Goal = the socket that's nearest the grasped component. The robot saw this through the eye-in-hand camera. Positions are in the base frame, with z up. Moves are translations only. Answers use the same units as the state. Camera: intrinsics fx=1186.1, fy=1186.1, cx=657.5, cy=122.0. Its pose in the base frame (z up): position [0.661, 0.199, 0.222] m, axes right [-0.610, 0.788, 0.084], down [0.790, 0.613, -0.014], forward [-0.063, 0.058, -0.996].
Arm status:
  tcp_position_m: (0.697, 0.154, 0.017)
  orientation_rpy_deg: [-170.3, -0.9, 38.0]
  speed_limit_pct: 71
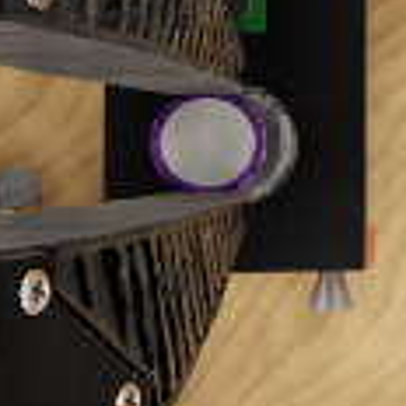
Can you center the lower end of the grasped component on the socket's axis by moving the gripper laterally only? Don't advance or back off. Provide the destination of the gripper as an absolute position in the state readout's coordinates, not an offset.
(0.698, 0.154, 0.017)
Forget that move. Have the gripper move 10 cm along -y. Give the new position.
(0.697, 0.054, 0.017)
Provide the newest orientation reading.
[-170.3, -0.9, 38.0]
